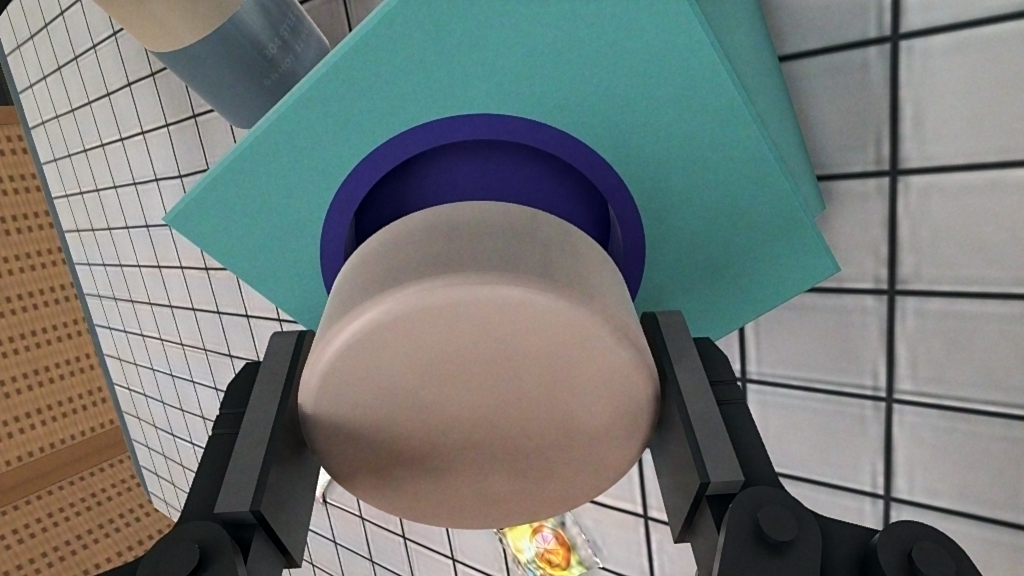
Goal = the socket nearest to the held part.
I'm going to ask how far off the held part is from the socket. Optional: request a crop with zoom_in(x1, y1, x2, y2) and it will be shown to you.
zoom_in(180, 6, 750, 576)
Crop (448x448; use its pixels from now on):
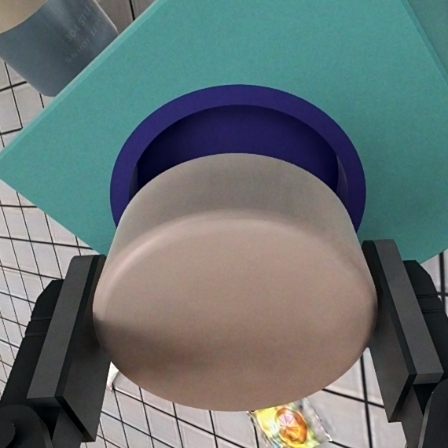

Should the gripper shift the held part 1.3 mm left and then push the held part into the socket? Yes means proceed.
No. That move goes the wrong way. Shift the held part 1.3 mm right. Then guide it straight in.
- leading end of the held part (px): [237, 258]
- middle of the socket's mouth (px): [240, 209]
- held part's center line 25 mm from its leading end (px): [237, 330]
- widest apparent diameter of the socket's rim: 220 px
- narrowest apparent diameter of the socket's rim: 185 px
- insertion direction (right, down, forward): [-0.06, -0.57, 0.82]
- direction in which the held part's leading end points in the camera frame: [-0.05, -0.58, 0.81]
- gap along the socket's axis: 22.4 mm
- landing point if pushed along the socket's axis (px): [236, 212]
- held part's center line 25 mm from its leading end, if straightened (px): [238, 329]
